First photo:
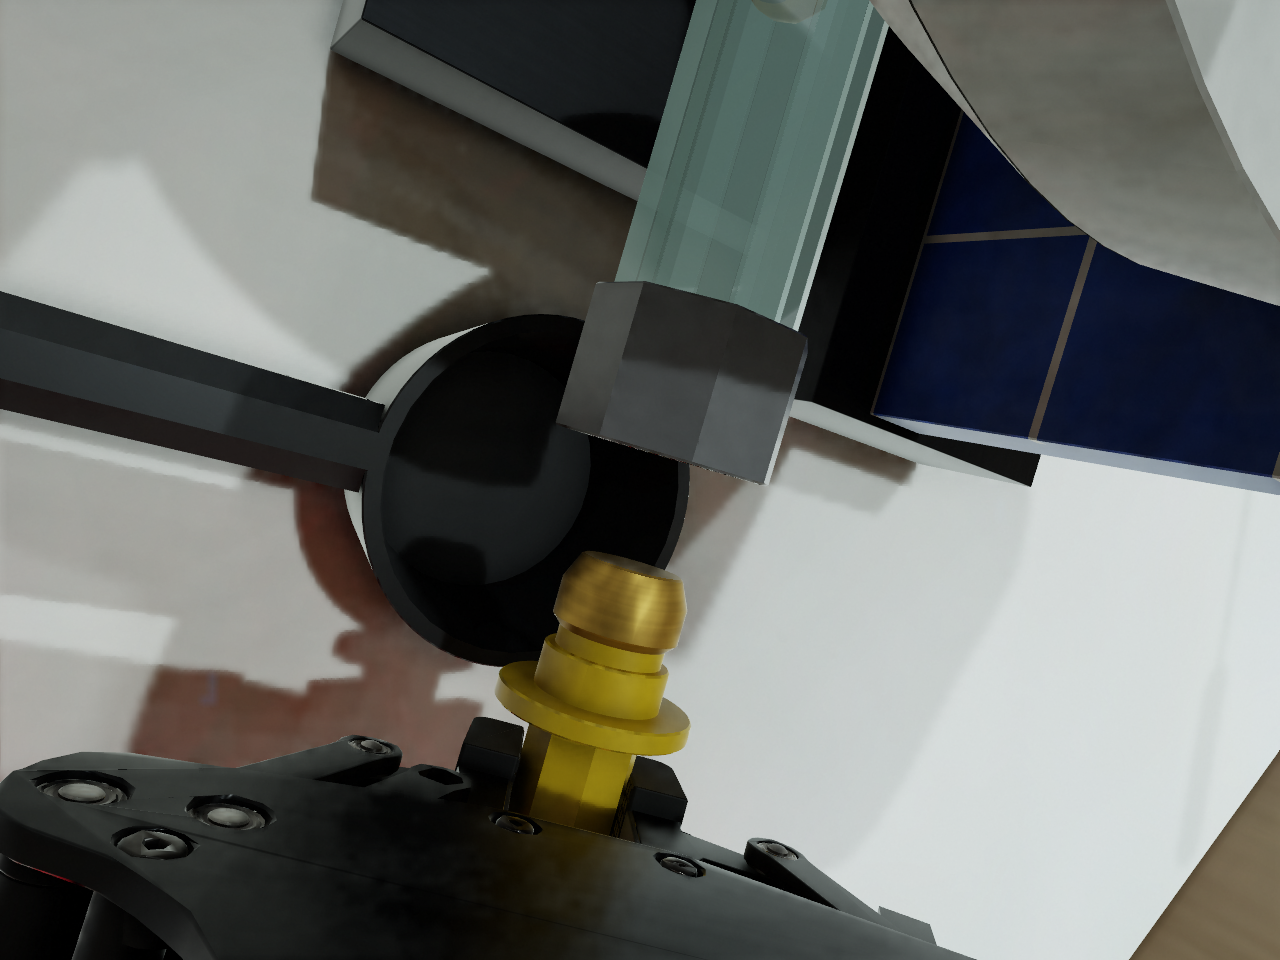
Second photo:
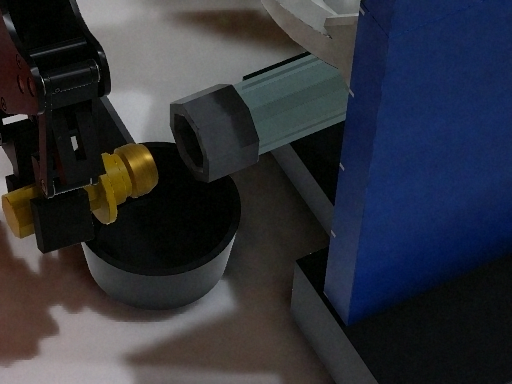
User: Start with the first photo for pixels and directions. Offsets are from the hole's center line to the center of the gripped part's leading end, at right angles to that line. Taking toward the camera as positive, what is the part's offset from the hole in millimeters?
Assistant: -1.8 mm
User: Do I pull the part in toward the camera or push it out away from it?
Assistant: Pull it in toward the camera, 1.8 mm.
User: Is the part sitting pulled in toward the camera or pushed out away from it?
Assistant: Pushed out away from the camera, 1.8 mm.
